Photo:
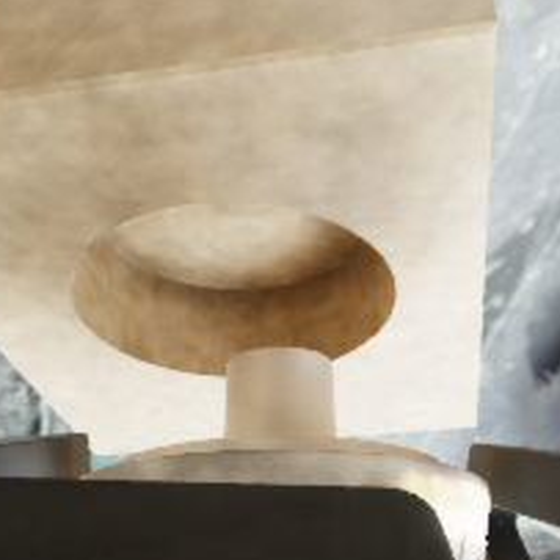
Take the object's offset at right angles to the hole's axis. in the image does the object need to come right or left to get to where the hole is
left
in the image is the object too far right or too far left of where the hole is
too far right
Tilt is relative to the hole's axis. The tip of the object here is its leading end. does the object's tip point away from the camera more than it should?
no
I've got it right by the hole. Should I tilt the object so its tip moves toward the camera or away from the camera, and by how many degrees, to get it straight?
Tip away from the camera, 9°
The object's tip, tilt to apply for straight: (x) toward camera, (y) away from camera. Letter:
y
